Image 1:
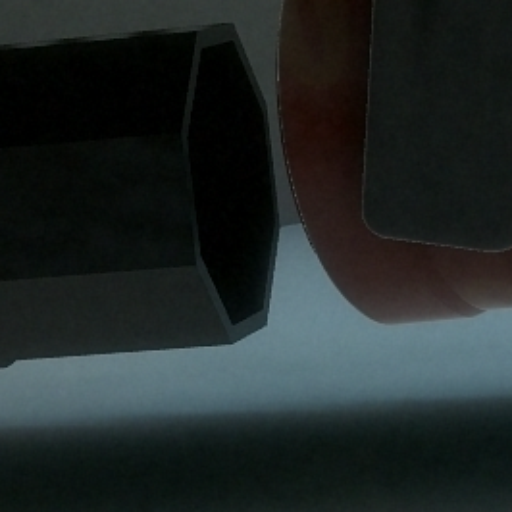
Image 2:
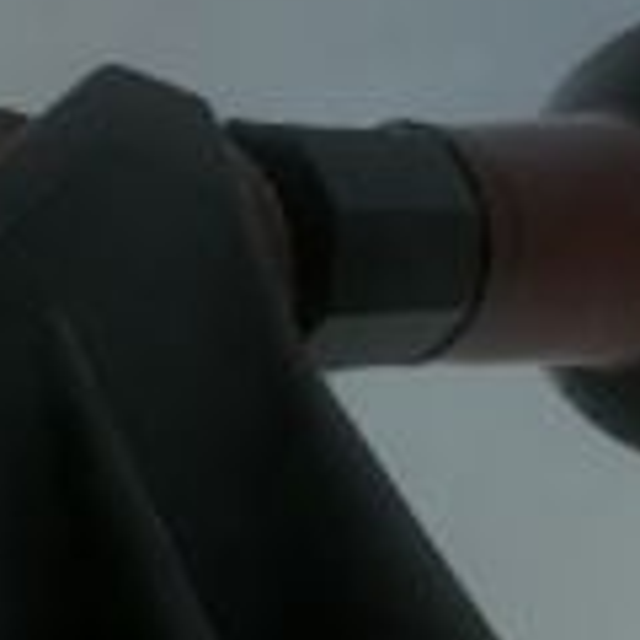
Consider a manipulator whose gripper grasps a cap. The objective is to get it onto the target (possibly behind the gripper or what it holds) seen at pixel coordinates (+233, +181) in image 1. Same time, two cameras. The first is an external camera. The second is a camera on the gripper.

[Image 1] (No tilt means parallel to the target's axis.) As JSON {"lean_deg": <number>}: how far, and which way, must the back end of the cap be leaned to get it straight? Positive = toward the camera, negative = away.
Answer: {"lean_deg": -7}

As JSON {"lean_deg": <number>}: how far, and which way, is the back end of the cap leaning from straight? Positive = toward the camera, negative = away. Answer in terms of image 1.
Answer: {"lean_deg": 7}

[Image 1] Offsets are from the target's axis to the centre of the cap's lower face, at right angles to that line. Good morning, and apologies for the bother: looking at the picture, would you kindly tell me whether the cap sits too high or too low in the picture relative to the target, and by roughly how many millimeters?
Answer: Too high, by 3.2 mm

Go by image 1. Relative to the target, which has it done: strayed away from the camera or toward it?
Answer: away

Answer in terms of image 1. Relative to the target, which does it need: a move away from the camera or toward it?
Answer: toward

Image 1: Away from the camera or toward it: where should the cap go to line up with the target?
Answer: Toward it

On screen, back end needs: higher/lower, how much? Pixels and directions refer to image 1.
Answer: Lower, 3°
